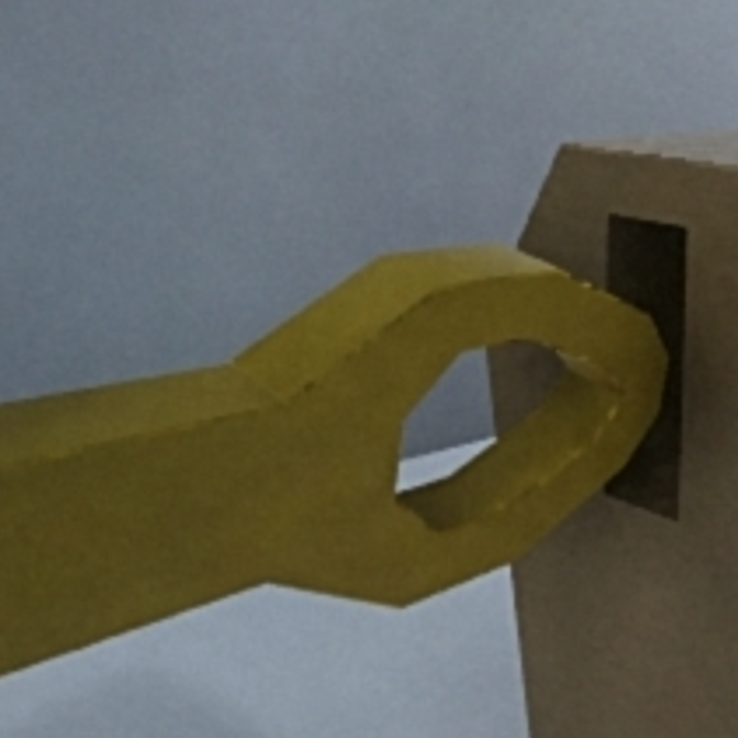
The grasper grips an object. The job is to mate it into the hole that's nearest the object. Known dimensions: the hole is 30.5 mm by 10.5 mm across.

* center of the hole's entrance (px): (643, 368)
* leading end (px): (636, 371)
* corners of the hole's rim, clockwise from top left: (607, 213), (687, 227), (678, 522), (603, 493)
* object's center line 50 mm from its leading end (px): (111, 508)
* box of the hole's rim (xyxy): [603, 213, 687, 522]

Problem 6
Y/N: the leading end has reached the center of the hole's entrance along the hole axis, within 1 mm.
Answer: yes
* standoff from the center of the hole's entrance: 0.8 mm
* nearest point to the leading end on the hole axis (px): (637, 369)
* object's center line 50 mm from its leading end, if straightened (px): (115, 544)

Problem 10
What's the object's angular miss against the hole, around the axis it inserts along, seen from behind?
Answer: 9 degrees clockwise

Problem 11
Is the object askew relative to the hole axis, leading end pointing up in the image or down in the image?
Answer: down

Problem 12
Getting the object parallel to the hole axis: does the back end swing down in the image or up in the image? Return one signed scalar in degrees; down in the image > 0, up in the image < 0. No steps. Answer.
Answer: 3

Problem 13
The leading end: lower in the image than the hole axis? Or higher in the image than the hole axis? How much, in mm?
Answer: lower, 0.1 mm
